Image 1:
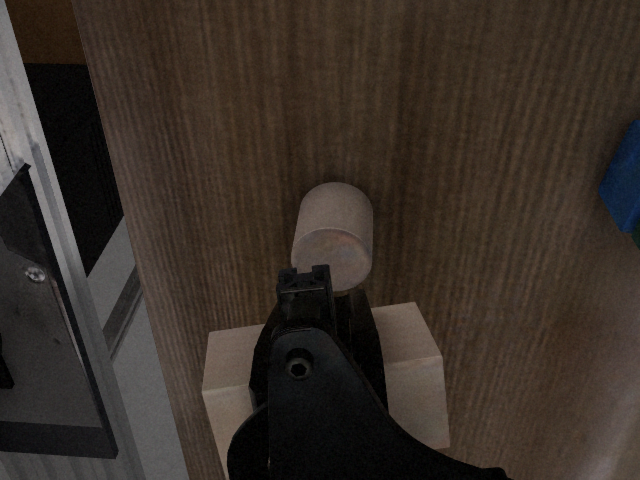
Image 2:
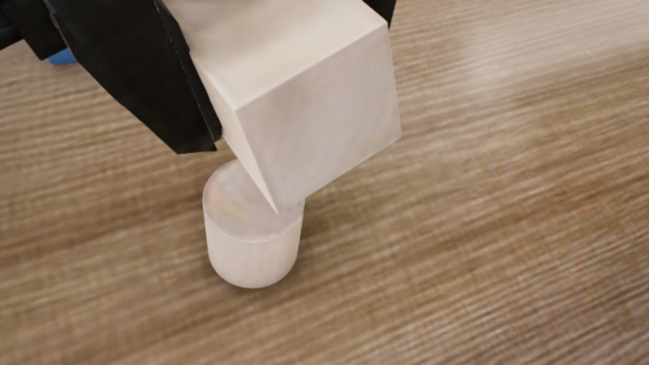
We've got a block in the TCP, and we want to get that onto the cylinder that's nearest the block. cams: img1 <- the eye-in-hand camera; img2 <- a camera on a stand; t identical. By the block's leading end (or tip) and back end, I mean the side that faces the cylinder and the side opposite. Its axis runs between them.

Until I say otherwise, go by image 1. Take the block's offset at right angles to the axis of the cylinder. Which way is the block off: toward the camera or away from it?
Away from the camera, 3.2 mm.
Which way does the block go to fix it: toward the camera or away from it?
Toward the camera, 3.2 mm.
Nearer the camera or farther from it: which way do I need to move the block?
Nearer the camera.
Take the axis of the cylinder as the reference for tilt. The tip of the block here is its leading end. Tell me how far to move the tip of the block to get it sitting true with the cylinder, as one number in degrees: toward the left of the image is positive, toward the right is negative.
-8°
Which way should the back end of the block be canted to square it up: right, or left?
It should be canted left.
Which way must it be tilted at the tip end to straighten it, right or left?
right
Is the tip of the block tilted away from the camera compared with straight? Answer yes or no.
yes
